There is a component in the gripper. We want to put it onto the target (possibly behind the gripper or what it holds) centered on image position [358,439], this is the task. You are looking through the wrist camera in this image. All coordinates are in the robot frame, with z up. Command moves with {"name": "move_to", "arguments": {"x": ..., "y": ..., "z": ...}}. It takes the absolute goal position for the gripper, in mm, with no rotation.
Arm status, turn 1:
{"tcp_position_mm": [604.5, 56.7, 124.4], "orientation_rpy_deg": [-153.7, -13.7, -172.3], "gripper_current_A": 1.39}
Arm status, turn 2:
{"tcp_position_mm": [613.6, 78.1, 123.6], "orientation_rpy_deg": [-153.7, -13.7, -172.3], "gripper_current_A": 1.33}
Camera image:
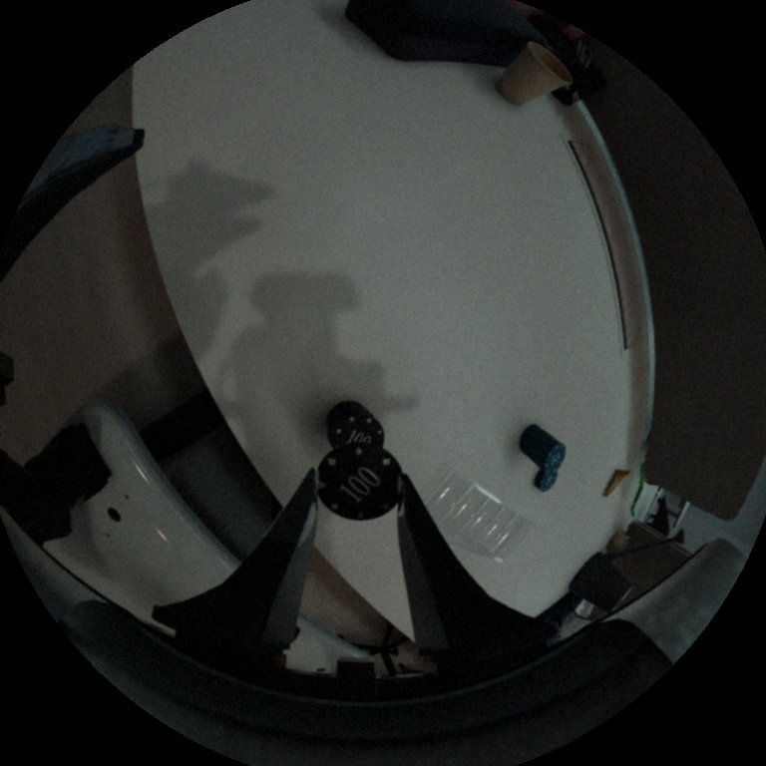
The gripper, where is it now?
[613.6, 78.1, 123.6]
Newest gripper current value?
1.33 A
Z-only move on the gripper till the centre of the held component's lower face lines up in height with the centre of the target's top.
{"name": "move_to", "arguments": {"x": 613.6, "y": 78.1, "z": 47.3}}
